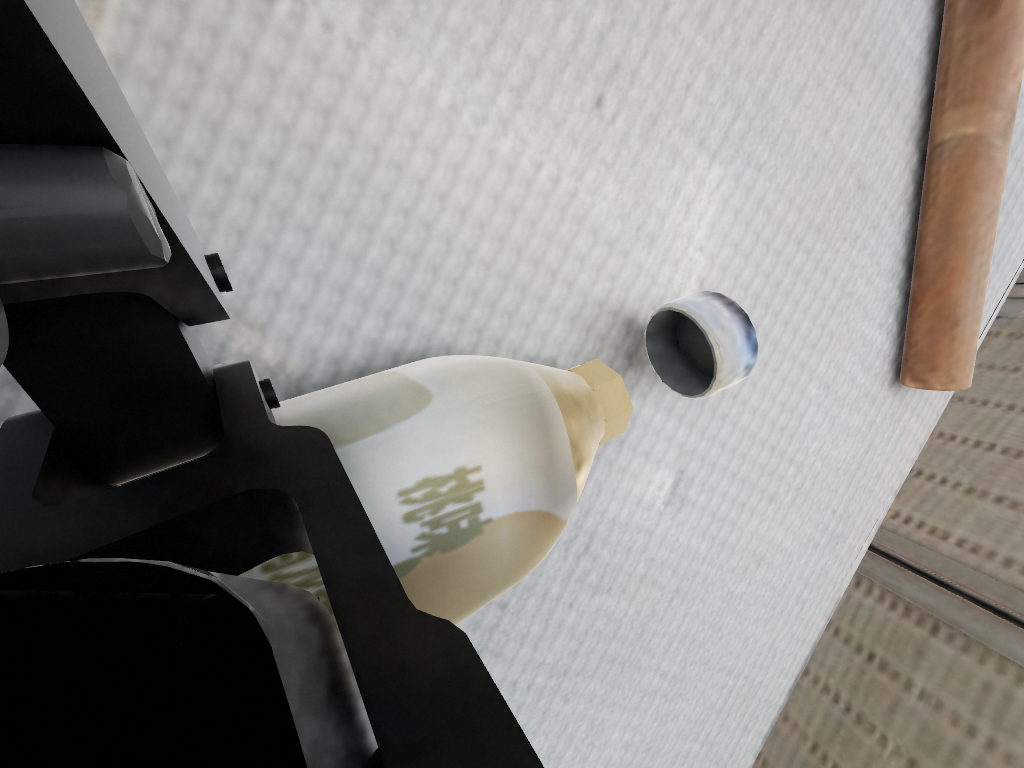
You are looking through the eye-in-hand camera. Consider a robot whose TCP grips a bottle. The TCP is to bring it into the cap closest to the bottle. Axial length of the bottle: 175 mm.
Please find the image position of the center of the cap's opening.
(676, 353)
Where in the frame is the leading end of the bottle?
(600, 397)
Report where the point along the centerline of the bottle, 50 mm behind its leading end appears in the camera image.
(485, 450)
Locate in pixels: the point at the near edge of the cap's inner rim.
(707, 339)
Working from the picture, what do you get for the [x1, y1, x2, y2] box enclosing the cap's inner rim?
[646, 310, 714, 395]
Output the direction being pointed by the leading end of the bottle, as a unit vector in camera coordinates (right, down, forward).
[0.83, -0.31, 0.45]
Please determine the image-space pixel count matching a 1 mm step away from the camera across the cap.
1.9
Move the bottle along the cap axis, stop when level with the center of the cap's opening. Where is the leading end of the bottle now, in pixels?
(656, 372)
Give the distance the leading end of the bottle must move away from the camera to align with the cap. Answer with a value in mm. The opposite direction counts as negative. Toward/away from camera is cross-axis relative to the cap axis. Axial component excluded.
-15
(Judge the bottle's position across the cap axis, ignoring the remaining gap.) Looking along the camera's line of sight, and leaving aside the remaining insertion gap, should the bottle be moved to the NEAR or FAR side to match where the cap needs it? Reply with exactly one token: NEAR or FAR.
NEAR
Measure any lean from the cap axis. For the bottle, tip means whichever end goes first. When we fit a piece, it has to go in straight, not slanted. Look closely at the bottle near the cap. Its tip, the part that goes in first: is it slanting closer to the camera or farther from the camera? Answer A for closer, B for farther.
B
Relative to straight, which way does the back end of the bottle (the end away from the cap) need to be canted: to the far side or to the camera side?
Far side
